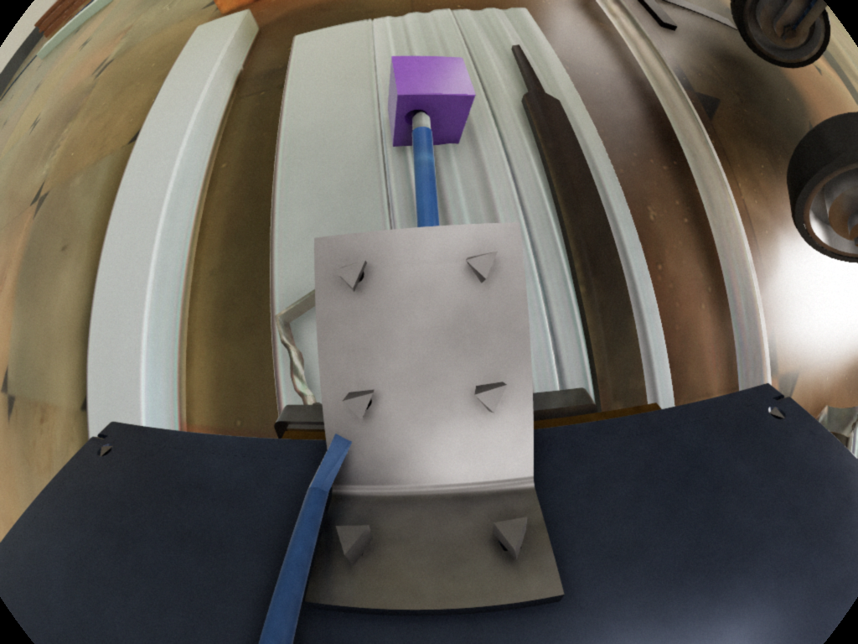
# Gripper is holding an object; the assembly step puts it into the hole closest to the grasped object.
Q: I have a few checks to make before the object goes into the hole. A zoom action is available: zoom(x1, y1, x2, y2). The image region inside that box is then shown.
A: zoom(370, 70, 470, 170)
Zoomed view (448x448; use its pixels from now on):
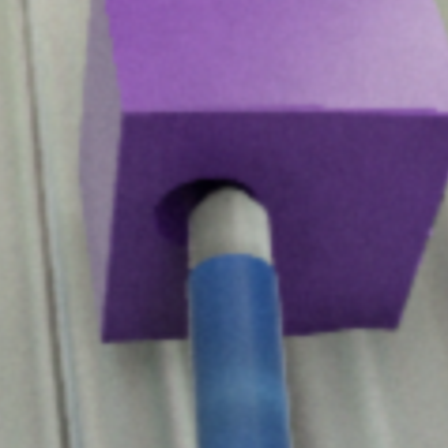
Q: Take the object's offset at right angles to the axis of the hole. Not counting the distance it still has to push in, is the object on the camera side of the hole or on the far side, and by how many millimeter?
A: On the camera side, 4.2 mm.
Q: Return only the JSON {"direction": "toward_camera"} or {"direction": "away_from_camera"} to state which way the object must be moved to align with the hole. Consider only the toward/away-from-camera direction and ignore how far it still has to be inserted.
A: {"direction": "away_from_camera"}
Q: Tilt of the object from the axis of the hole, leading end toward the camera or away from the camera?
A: Toward
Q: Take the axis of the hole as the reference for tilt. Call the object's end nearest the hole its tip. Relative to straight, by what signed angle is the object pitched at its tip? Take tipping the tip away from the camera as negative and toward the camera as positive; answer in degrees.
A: +3°
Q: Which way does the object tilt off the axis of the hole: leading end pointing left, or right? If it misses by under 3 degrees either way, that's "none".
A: Right
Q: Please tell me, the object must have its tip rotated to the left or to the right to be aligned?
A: To the left.
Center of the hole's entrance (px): [207, 213]
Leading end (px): [226, 201]
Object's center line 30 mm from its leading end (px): [241, 409]
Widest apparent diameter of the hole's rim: 110 px
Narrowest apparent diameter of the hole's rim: 70 px
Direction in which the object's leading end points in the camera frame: [-0.06, -0.99, 0.11]
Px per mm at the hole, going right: 8.5
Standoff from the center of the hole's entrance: 2.5 mm
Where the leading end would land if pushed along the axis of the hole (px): [223, 187]
